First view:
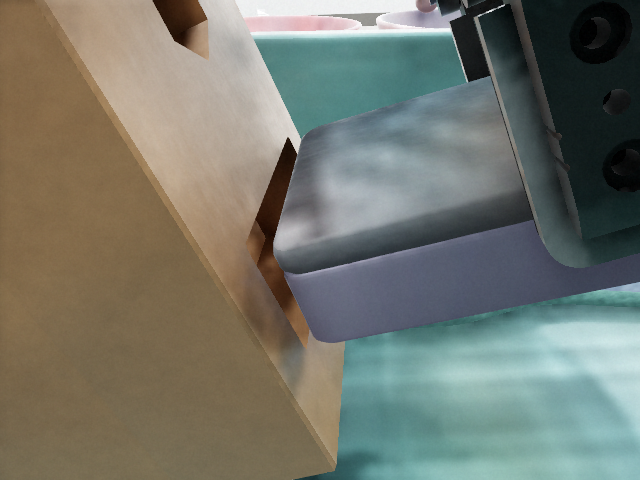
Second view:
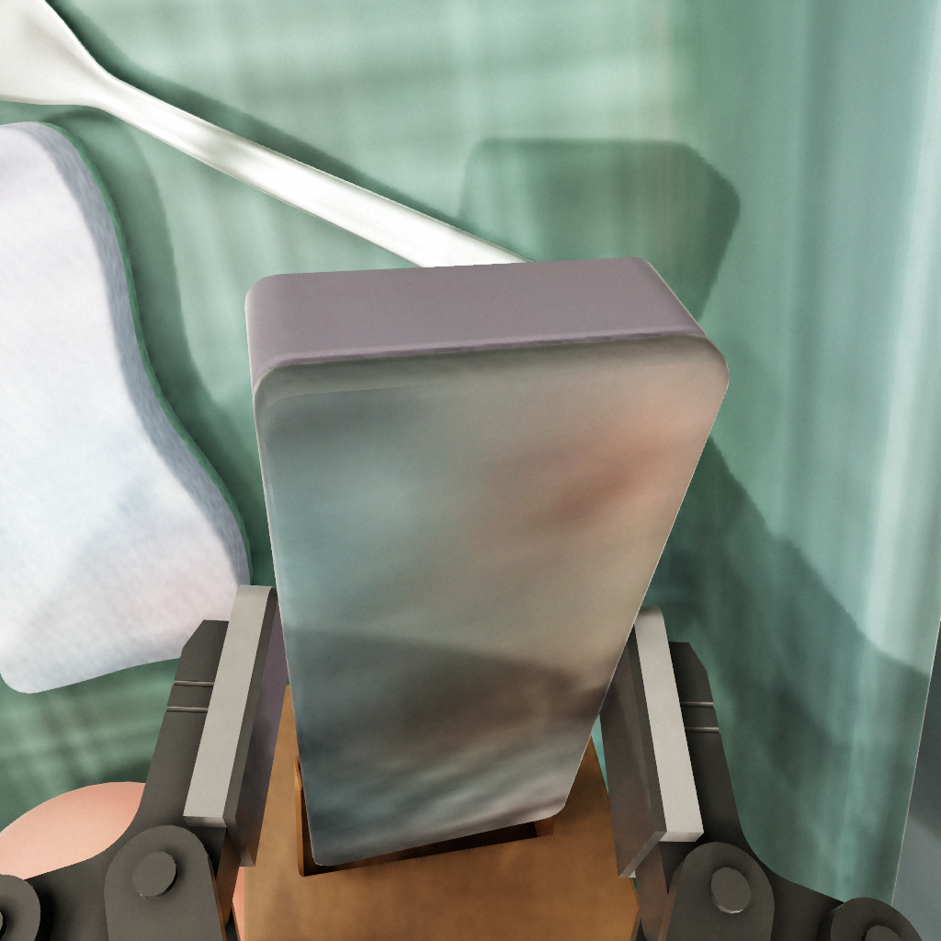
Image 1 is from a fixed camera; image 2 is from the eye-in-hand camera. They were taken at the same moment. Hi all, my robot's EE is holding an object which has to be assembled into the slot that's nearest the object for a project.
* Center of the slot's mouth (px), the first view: [295, 227]
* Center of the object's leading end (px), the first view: [305, 225]
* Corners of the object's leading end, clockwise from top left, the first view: [300, 132], [330, 209], [312, 345], [266, 251]
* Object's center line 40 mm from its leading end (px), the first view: [492, 178]
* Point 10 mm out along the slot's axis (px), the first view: [337, 212]
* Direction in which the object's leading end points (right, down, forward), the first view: [-0.94, 0.23, 0.25]
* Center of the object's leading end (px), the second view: [431, 790]
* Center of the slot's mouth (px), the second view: [422, 794]
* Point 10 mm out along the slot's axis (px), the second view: [424, 777]
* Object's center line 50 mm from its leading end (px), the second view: [446, 660]
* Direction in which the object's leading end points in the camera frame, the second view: [-0.09, 0.72, 0.69]
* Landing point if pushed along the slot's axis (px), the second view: [430, 794]
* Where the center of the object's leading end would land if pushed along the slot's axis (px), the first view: [294, 229]
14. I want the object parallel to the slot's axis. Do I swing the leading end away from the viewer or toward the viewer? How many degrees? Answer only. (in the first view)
Away, 1.1°
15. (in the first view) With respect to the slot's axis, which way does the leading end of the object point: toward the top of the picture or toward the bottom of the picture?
Up
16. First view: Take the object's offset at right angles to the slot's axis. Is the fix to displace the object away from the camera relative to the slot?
Yes
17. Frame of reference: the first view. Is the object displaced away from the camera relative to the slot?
No
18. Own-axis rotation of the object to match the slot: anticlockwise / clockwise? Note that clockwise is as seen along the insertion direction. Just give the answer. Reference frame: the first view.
Clockwise
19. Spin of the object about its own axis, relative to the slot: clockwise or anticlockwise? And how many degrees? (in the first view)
Anticlockwise, 3.4°
